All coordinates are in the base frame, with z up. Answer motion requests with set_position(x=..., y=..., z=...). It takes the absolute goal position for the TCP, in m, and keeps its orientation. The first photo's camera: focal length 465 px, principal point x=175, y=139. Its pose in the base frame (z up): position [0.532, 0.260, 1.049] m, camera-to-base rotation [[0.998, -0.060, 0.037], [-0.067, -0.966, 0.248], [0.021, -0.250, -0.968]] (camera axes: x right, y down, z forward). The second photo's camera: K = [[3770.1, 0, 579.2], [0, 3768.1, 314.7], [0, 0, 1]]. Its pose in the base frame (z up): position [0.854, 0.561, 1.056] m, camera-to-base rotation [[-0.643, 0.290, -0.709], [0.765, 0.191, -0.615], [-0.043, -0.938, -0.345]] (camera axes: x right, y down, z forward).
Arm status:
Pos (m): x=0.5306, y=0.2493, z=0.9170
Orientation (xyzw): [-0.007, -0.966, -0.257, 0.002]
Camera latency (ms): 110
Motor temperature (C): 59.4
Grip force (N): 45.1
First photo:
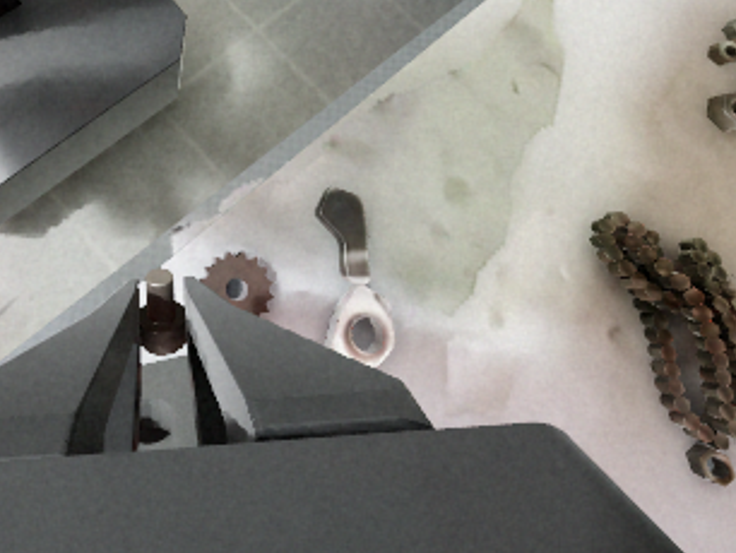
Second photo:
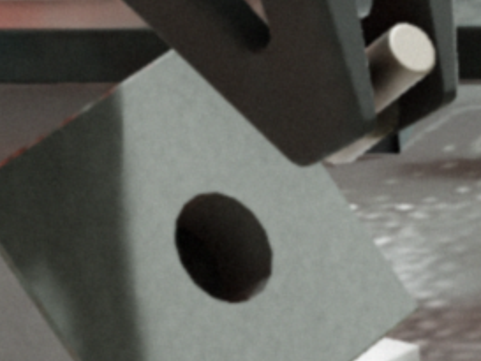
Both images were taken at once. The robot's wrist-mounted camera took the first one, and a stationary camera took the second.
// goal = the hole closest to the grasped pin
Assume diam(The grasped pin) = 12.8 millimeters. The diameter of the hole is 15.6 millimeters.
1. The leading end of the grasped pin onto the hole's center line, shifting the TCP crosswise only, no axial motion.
set_position(x=0.5248, y=0.2528, z=0.9113)
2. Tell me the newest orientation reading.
[-0.007, -0.966, -0.257, 0.002]
